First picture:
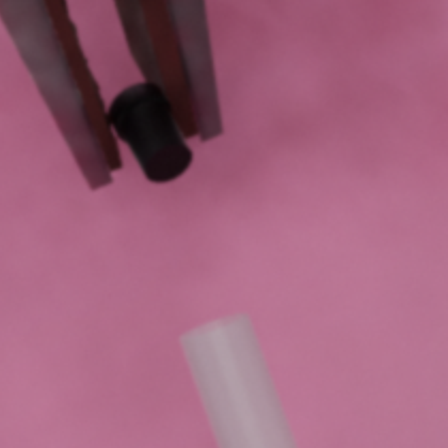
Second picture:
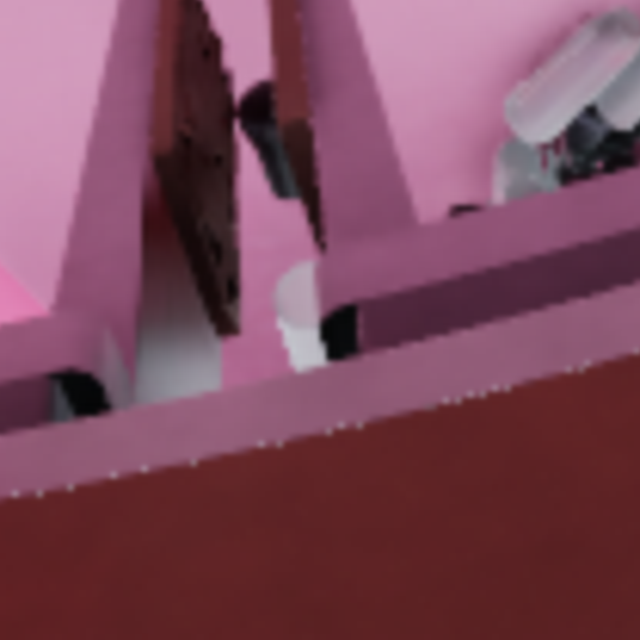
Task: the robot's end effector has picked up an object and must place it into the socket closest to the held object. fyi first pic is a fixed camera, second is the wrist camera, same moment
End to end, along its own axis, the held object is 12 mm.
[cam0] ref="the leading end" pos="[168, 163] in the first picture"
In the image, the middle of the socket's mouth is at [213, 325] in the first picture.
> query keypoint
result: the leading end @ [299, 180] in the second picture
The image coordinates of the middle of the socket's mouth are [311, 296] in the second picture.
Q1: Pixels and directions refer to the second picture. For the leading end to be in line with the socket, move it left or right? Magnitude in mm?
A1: left, 2.2 mm
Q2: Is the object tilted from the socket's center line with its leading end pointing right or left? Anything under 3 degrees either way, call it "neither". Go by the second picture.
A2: right
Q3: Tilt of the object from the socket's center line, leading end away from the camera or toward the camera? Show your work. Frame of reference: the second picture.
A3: If it were straight, the object would be seen about 31° from end-on
It's seen about 54° from end-on
Its rear end leans 54 - 31 = 23° away from the camera, so its leading end points toward the camera
So: toward
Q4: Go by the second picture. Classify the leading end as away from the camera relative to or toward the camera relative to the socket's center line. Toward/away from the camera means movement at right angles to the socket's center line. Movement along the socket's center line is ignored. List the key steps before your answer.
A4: The second picture: leading end at [299, 180], socket at [311, 296]
The first picture: leading end at [168, 163], socket at [213, 325]
Let g be the gap along the axis, d the offset away from the second picture's camera, and s the offset to the right in the second picture
s ≈ 2.2 mm
In the second picture it looks 12.9 mm out along the axis: 0.45 g + 0.89 d - 0.01 s = 12.9
In the first picture it looks 22.6 mm out along the axis: 0.99 g - 0.12 d - 0.02 s = 22.6
Solving: g = 23.2 mm, d = 2.8 mm
So: away
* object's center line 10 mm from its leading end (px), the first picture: [140, 113]
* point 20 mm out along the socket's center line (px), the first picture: [161, 183]
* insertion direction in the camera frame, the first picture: [0.34, 0.94, -0.07]
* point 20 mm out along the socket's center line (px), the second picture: [290, 218]
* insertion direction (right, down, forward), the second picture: [0.17, 0.63, 0.76]
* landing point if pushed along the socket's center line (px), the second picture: [323, 273]
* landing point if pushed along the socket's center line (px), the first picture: [227, 323]
